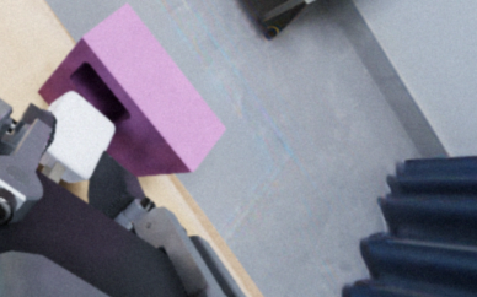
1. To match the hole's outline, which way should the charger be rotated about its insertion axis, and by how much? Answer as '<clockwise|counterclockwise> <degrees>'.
counterclockwise 5
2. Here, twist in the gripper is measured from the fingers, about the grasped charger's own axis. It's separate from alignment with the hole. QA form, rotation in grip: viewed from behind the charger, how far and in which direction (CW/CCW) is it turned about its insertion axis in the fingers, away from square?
7° CW
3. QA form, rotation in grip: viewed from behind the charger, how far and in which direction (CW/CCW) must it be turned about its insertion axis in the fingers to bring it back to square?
7° CCW
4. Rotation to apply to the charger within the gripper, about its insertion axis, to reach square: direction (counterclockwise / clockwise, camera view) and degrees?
counterclockwise, 7°
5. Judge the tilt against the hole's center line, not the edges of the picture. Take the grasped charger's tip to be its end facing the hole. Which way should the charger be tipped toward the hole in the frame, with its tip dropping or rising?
dropping
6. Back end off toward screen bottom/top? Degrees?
Toward screen bottom, 16°
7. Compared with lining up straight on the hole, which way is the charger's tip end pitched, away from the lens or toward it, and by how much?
Away from the lens, 6°
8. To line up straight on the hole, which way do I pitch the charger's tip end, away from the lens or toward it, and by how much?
Toward the lens, 6°
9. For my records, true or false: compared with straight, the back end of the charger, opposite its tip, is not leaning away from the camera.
True
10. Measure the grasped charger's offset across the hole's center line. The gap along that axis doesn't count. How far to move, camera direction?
10.8 mm toward the camera.
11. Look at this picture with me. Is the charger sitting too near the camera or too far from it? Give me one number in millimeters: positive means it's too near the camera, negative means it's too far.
-10.8 mm
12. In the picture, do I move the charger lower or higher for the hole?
Move it higher in the picture.
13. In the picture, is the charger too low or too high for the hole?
It's too low in the picture.
